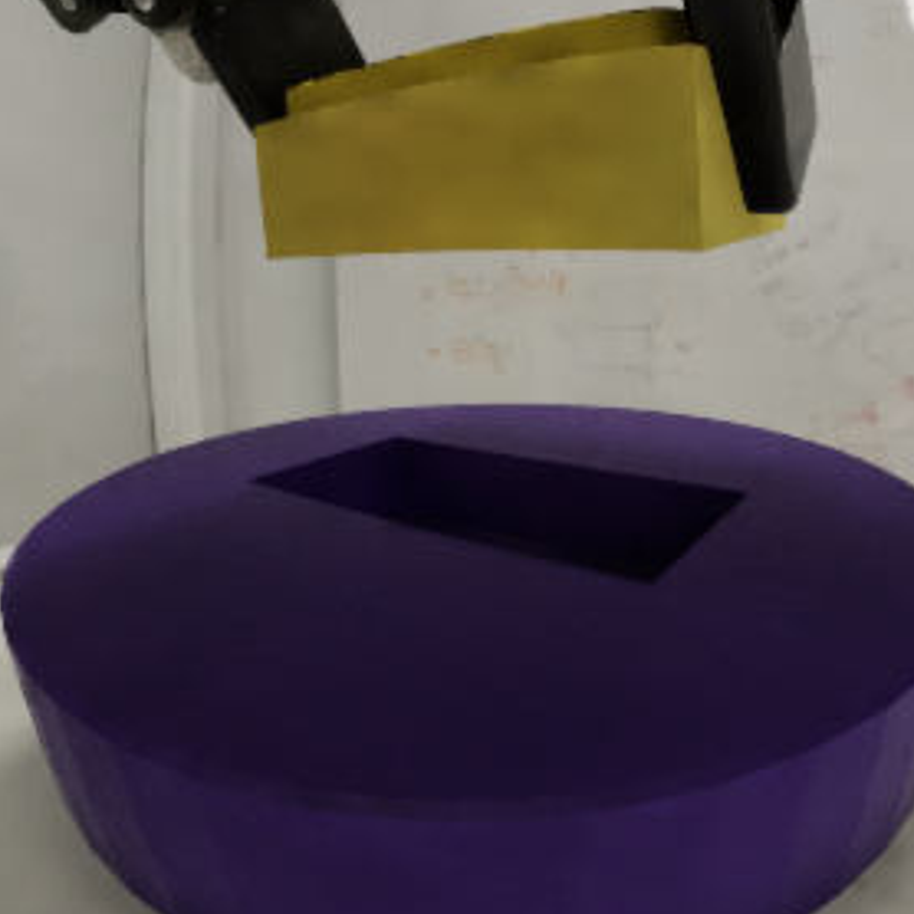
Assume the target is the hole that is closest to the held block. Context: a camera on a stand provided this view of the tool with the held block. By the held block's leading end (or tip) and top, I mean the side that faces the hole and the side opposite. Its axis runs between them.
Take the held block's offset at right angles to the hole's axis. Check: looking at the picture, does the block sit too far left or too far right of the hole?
Too far right
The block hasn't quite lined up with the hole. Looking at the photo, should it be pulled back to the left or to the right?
It should be pulled back to the left.
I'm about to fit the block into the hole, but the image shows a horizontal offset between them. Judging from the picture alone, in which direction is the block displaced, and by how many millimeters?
Right, 4.1 mm.
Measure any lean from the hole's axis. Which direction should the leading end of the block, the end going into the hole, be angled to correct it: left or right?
left
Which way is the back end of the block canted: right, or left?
It's canted left.
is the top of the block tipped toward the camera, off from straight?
yes
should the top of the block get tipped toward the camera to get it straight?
no
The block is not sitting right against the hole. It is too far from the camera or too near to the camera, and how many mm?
Too near to the camera, by 3.2 mm.
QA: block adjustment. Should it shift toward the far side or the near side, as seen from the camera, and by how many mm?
Far side, 3.2 mm
